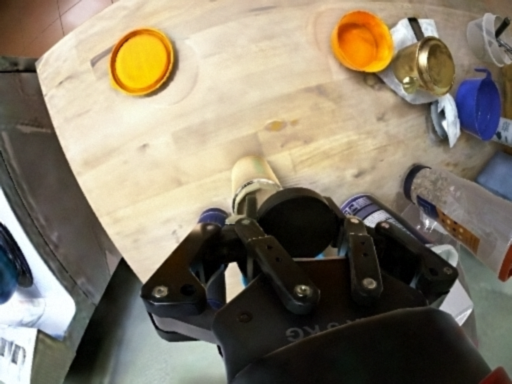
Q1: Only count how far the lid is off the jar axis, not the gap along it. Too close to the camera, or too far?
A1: Too close.

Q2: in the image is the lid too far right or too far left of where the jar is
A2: too far right

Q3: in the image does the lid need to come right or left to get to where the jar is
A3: left

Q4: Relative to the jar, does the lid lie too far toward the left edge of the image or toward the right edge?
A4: It lies too far toward the right edge.

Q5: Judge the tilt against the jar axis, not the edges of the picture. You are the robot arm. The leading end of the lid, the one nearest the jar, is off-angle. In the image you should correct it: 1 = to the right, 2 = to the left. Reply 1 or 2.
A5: 2

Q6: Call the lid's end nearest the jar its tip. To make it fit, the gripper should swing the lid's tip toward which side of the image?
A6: Left
